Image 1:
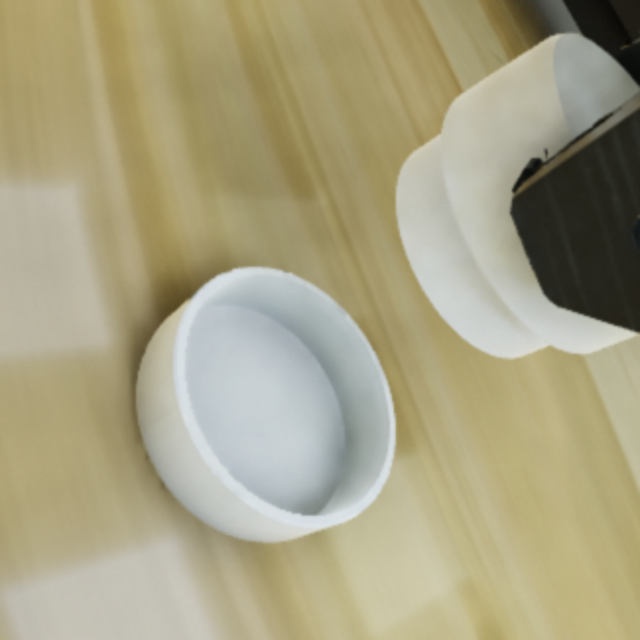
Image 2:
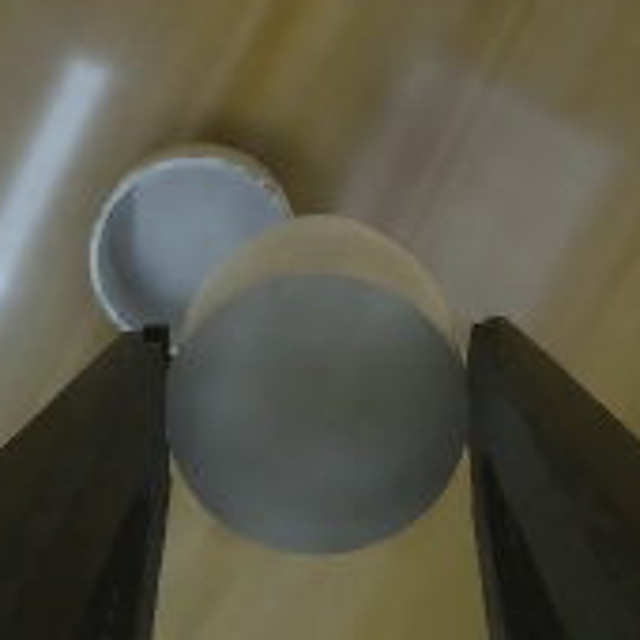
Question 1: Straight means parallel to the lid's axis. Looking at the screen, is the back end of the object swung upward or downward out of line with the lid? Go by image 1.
downward
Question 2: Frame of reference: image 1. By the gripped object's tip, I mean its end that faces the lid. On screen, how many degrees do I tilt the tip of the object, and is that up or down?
3°, down
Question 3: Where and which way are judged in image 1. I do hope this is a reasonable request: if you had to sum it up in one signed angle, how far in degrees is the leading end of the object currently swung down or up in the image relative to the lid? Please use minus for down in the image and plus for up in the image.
+3°
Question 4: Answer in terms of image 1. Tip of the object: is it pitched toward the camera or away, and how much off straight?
Away, 4°
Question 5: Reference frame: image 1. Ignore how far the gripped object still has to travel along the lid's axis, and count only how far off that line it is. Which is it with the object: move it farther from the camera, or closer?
Move it closer to the camera, 18.6 mm.
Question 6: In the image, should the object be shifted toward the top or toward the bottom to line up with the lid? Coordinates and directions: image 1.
Toward the bottom
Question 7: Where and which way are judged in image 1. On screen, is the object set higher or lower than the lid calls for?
higher
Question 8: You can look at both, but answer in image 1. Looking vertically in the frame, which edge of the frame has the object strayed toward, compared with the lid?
The top edge
